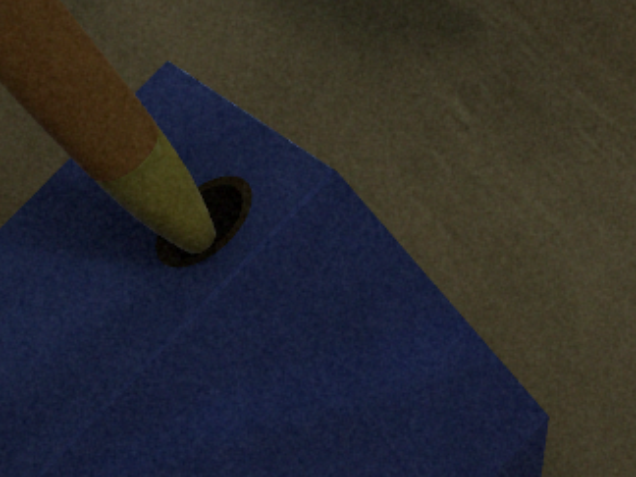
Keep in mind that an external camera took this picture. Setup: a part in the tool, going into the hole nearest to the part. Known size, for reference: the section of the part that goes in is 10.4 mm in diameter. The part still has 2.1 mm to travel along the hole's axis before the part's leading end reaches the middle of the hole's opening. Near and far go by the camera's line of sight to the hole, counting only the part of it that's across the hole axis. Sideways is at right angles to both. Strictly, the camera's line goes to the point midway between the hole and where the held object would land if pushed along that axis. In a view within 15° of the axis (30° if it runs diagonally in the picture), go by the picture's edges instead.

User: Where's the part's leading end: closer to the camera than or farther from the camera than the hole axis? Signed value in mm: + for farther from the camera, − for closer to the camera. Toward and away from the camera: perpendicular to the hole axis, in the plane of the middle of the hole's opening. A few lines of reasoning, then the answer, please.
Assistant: Leading end at (202, 241), hole at (203, 221)
Gap along the axis ≈ 2.1 mm
Pushed straight in, it lands at (212, 252)
Its miss has a component of 29.3 px closer to the camera
Scale that way ≈ 4.68 px/mm
Offset = 29.3 / 4.68 = 6.3 mm
Answer: -6.3

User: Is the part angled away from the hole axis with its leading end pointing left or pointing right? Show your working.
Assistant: Leading end at (202, 241)
30 mm back along its center line: (52, 67)
If it were straight, that would be at (45, 73)
The difference has a component of 9.0 px right
At about 9.24 px/mm, that's 9.0 / 9.24 = 1.0 mm
Its back end leans asin(1.0 / 30) = 2° that way, so its leading end points left
Answer: Left

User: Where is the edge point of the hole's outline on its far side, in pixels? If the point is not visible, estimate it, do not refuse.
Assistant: (186, 202)

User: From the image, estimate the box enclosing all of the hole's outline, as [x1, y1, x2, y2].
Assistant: [165, 184, 242, 258]

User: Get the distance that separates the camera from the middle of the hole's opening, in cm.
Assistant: 31.3 cm

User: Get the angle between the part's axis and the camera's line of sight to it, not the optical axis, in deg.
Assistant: 56°

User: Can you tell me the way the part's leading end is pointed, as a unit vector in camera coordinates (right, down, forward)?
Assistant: [0.49, 0.67, 0.57]
